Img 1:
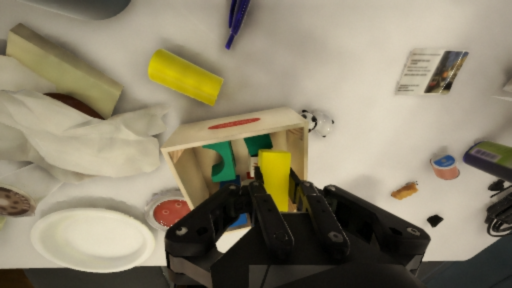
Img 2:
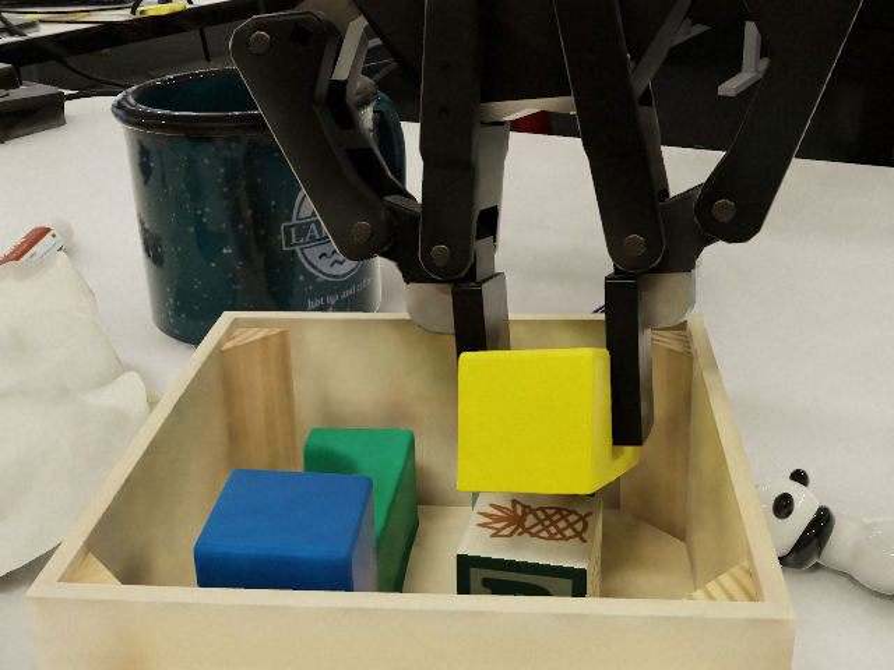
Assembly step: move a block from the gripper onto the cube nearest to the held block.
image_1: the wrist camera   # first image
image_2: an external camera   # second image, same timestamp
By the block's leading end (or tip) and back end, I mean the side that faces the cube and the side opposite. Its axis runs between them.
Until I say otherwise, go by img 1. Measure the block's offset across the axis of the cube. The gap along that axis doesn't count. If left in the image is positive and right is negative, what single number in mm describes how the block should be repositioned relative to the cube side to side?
+5.0 mm
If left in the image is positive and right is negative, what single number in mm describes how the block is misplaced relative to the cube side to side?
-5.0 mm
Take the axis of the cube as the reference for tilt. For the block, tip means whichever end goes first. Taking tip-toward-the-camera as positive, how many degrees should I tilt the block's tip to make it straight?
24 degrees
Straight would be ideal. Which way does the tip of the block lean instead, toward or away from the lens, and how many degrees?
Away from the lens, 24°
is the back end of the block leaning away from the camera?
no
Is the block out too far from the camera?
Yes
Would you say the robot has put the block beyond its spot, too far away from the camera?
Yes
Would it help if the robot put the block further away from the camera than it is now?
No
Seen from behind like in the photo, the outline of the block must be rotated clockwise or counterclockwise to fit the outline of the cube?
counterclockwise
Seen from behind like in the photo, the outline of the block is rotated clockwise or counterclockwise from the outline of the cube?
clockwise
